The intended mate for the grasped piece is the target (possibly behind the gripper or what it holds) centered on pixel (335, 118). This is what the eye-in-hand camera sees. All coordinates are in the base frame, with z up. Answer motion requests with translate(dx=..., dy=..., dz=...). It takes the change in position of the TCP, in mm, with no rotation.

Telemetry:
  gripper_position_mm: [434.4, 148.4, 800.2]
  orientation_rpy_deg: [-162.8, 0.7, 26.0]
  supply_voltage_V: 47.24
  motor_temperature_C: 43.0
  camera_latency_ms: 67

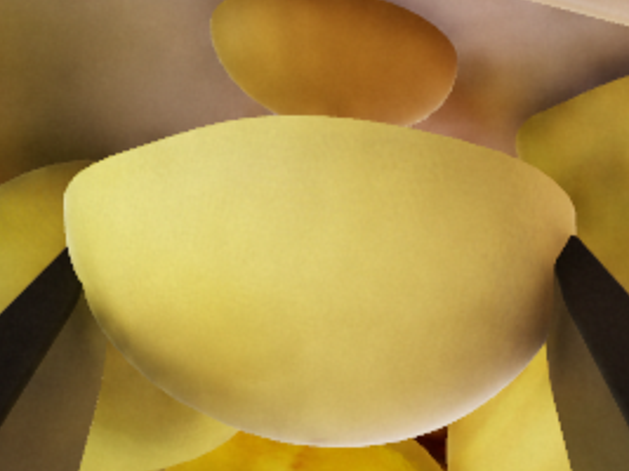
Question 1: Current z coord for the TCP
800.2
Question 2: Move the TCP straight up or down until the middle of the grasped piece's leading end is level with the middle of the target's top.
translate(dx=0.0, dy=0.0, dz=-20.2)
